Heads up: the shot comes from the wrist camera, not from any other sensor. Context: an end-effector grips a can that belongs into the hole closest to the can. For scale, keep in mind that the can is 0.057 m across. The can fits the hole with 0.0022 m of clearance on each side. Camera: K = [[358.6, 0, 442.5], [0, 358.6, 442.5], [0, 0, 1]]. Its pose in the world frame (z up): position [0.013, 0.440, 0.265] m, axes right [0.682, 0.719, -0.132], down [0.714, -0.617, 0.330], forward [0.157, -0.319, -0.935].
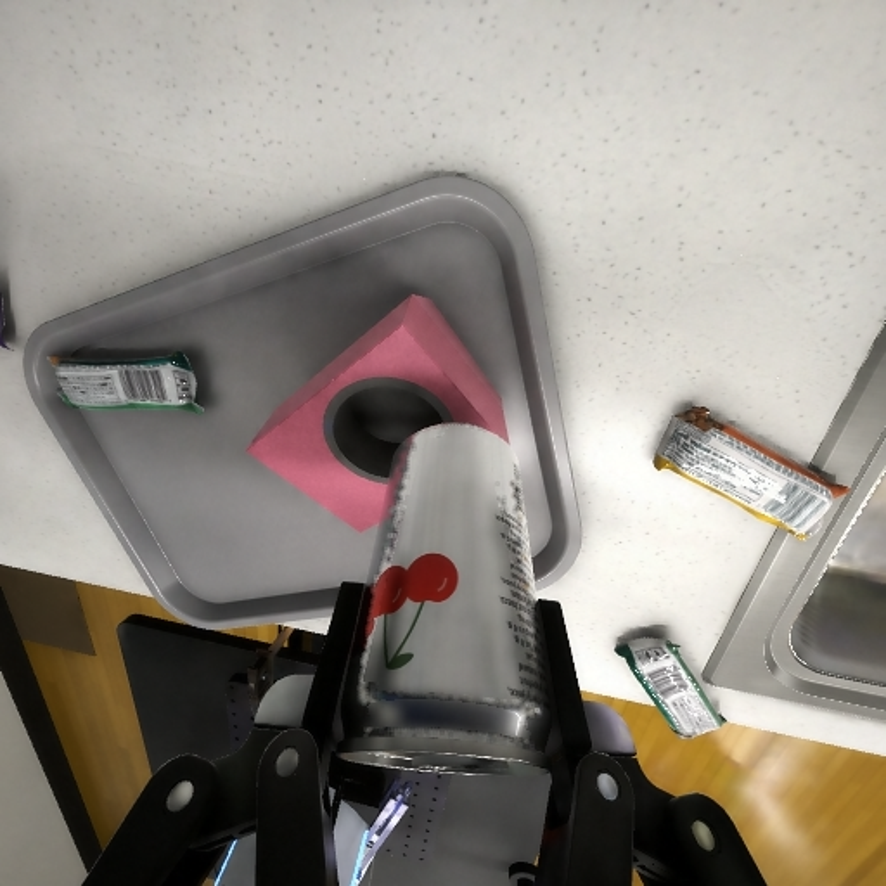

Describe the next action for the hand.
Tilt the can's tail end 7° closer to the camera, pivoting on its leading end. Move the can 33.7 mm left and 12.3 mm farther from the camera. Then slide it straight in.
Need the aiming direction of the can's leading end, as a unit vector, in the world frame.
[-0.35, 0.24, -0.90]
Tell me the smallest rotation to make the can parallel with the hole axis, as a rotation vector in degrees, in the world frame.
[-6, -4, 1]
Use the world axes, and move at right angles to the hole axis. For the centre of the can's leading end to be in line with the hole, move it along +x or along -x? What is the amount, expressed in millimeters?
19.1 mm -x
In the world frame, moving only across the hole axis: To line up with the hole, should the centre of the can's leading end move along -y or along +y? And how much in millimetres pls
30.4 mm -y
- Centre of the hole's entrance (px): (390, 437)
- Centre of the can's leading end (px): (455, 460)
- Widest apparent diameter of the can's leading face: 104 px
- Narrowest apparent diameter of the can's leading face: 71 px
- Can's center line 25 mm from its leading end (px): (453, 504)
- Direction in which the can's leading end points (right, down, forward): [0.05, -0.70, 0.71]
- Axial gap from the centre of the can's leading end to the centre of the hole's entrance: 27.5 mm
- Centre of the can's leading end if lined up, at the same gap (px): (382, 471)
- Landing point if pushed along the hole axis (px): (455, 426)
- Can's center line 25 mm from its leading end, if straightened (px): (455, 499)
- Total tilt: 7°
